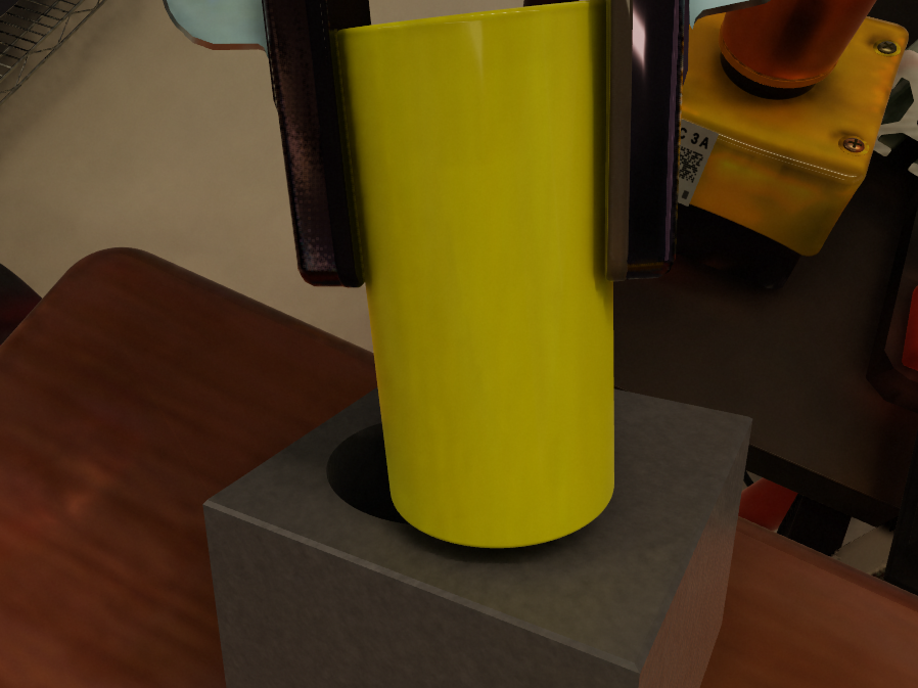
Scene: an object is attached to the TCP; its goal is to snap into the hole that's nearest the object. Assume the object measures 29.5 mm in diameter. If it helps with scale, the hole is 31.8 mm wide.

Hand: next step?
Tilt the object's rear end 5° right, pivoting on its leading end. Move the object 9.4 mm left and 10.7 mm away from the camera. Then guide it straight in.
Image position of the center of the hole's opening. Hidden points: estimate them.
(433, 463)
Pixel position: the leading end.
(500, 482)
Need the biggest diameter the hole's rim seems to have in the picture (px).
214 px
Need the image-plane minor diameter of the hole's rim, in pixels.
110 px
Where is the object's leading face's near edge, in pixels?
(505, 550)
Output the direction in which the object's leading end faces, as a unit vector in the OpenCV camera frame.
[0.11, 0.93, 0.35]
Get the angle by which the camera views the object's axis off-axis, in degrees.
58°
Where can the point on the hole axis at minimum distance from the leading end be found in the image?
(433, 442)
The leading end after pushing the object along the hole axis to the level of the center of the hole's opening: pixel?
(499, 505)
